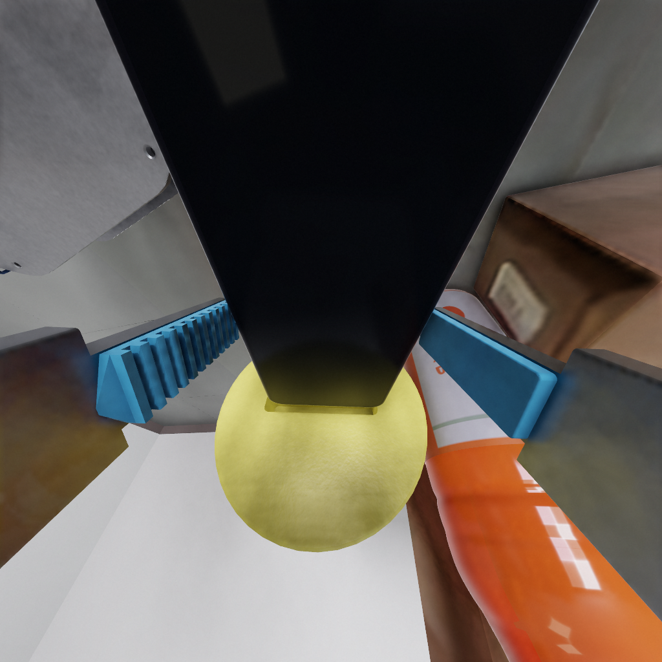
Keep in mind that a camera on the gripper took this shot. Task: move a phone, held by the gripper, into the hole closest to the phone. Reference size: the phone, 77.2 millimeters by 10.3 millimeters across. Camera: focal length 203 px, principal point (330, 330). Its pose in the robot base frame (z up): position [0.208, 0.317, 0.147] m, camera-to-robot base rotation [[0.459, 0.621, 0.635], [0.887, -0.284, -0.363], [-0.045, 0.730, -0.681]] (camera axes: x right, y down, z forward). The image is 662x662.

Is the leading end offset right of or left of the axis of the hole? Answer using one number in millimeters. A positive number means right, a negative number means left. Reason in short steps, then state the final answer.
Leading end at (326, 400), hole at (320, 403)
Gap along the axis ≈ 5.0 mm
Pushed straight in, it lands at (326, 403)
Its miss has a component of 6.3 px right
Scale that way ≈ 1.4 px/mm
Offset = 6.3 / 1.4 = 4.5 mm
So: 4.5

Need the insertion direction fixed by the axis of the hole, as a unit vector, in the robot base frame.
[0.91, -0.42, 0.00]

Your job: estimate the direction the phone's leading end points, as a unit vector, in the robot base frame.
[0.87, -0.49, 0.00]

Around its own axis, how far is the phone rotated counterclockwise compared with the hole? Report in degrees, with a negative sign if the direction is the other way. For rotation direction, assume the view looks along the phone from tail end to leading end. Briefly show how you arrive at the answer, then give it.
Across its leading end, its midline runs from (278, 398) to (374, 401)
Matched to the hole, that would run from (278, 397) to (374, 403)
So it's rolled about 1° counterclockwise
So: 1

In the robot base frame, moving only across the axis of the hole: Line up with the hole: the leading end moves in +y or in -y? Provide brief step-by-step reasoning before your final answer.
Move right ≈ -4.5 mm, along [0.41, 0.88, -0.23]
Move away from the camera ≈ 0.5 mm, along [-0.10, -0.21, -0.97]
y: -4.5 × 0.88 + 0.5 × -0.21 = -4.1 mm
So: -y

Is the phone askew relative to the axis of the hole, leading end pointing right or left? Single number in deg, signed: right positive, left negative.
-4

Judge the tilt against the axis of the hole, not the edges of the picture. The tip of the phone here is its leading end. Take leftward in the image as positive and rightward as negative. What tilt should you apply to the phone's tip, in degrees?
-4°

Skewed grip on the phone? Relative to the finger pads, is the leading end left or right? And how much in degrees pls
0°

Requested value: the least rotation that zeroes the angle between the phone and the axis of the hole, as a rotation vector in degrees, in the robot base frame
[0, 0, 4]

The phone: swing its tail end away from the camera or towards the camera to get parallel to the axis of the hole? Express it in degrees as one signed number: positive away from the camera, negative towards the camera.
1

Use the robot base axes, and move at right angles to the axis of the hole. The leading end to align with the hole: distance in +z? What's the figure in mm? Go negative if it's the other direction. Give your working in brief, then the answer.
Move right ≈ -4.5 mm, along [0.41, 0.88, -0.23]
Move away from the camera ≈ 0.5 mm, along [-0.10, -0.21, -0.97]
z: -4.5 × -0.23 + 0.5 × -0.97 = 0.6 mm
So: 0.6

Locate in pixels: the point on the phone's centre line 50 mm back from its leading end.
(328, 358)

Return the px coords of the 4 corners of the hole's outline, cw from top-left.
(268, 393), (376, 396), (378, 415), (263, 411)

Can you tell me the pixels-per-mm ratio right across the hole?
1.4

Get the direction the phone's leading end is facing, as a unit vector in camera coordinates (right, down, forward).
[-0.03, 0.68, 0.73]

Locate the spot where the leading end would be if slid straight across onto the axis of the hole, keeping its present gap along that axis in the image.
(319, 400)

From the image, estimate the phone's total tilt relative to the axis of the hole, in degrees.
4°
